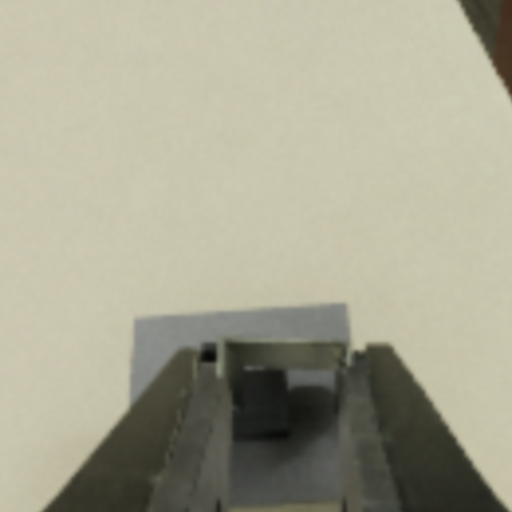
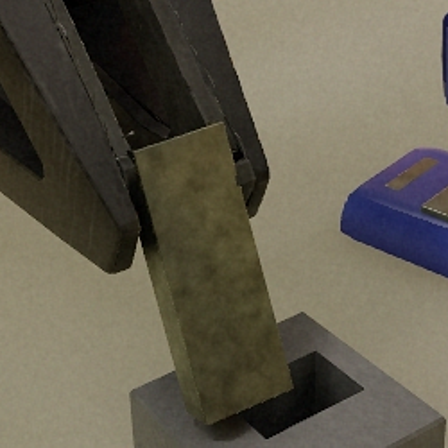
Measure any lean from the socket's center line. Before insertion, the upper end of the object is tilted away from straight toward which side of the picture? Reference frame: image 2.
Left
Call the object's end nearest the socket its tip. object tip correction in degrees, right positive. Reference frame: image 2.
-13
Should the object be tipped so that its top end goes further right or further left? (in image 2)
right
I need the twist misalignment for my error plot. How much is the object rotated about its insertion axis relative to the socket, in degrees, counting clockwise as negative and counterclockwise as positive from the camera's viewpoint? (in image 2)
-6°
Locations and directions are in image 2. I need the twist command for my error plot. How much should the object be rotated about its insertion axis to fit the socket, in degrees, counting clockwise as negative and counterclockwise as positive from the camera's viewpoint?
6°
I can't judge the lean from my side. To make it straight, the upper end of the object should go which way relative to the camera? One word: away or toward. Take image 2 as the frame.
toward
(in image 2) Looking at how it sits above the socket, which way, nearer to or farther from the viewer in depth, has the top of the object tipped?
Away from the viewer
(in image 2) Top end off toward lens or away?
away
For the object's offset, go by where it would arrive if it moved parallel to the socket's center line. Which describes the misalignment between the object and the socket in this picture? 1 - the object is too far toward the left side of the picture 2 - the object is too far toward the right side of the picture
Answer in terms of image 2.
1
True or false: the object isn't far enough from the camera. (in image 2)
True
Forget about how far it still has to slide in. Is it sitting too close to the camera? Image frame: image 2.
Yes
